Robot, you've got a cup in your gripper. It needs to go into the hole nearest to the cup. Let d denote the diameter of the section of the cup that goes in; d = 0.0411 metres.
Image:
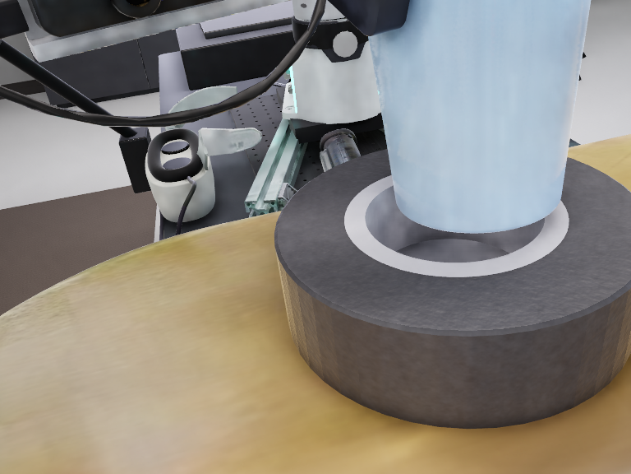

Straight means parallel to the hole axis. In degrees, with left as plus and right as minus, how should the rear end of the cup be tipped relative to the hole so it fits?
-2°

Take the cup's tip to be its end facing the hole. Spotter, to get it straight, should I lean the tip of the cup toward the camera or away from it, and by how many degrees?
Away from the camera, 4°

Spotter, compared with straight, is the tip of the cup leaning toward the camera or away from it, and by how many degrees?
Toward the camera, 4°

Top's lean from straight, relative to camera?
4° away from the camera.

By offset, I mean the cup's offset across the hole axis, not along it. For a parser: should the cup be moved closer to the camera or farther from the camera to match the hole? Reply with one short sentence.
It should be moved closer to the camera.

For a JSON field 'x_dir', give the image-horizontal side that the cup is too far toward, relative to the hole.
right

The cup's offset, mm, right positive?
5.5 mm

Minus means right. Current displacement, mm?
-5.5 mm
